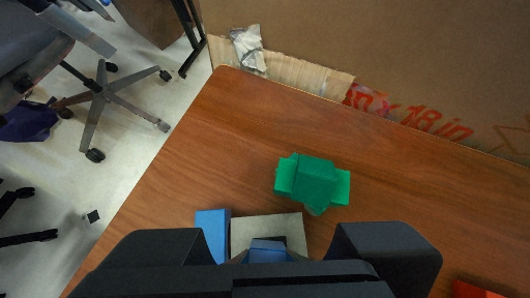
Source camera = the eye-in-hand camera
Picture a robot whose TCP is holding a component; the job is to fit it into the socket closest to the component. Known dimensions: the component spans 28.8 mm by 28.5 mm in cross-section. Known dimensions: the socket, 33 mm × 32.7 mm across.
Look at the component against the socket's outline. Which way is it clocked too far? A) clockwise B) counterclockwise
A

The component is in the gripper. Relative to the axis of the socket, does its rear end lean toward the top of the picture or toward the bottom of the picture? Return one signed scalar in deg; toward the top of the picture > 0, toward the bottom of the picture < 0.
-5

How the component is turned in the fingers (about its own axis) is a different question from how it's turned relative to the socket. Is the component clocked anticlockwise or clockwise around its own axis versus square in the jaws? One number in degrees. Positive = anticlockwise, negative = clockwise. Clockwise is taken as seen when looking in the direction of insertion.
-6

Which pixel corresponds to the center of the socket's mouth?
(270, 257)

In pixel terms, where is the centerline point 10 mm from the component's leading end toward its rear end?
(266, 261)

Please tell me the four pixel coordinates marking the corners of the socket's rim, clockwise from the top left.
(251, 238), (286, 235), (291, 277), (253, 280)

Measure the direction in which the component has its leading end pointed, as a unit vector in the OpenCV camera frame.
[-0.01, 0.27, 0.96]

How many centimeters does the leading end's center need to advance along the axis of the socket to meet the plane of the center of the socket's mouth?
Unclear from nearly end-on: about 0 to 1.6 cm. A side view would help.

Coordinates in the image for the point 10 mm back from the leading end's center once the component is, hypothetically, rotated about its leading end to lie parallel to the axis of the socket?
(266, 260)

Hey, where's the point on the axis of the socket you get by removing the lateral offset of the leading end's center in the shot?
(270, 257)

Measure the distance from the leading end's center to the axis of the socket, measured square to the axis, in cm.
0.4
